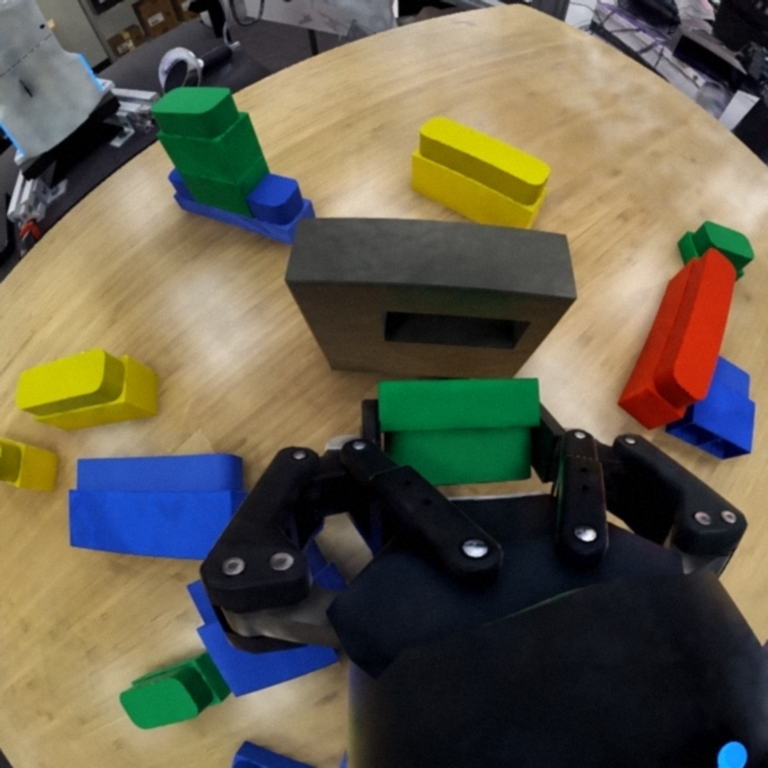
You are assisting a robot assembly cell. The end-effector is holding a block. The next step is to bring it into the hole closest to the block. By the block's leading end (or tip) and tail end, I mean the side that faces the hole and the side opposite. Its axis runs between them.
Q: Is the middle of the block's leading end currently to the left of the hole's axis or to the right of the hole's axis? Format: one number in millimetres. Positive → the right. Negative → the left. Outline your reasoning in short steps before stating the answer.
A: Leading end at [454, 384], hole at [453, 331]
Gap along the axis ≈ 26.5 mm
Pushed straight in, it lands at [455, 326]
Its miss has a component of 2.2 px to the right
Scale that way ≈ 2.24 px/mm
Offset = 2.2 / 2.24 = 1.0 mm
So: 1.0
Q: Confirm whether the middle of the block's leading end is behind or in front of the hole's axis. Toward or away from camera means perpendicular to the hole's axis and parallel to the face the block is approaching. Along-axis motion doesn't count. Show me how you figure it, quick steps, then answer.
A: Leading end at [454, 384], hole at [453, 331]
Gap along the axis ≈ 26.5 mm
Pushed straight in, it lands at [455, 326]
Its miss has a component of 5.0 px toward the viewer
Scale that way ≈ 0.96 px/mm
Offset = 5.0 / 0.96 = 5.2 mm
So: In front
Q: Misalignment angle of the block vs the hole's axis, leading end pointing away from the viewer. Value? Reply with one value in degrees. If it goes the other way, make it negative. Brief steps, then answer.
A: If it were straight, the block would be seen about 73° from end-on
It's seen about 83° from end-on
Its tail end leans 83 - 73 = 10° away from the viewer, so its leading end points toward the viewer
So: -10
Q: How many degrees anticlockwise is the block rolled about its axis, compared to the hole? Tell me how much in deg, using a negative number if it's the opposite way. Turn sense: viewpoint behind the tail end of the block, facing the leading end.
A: -3
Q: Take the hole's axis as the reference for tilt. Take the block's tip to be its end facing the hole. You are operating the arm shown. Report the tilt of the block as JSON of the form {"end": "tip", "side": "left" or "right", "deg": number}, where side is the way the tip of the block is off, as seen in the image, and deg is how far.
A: {"end": "tip", "side": "left", "deg": 4}
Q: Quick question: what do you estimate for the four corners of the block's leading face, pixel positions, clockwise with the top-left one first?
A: [378, 380], [539, 377], [514, 387], [379, 390]
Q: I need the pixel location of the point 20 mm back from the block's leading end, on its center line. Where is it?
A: [456, 433]
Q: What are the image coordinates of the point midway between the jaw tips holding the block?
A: [450, 415]
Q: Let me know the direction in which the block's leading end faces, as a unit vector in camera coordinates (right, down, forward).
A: [-0.02, -0.99, 0.13]
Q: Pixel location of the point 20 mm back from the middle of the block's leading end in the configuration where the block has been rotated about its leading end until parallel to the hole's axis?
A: [453, 432]
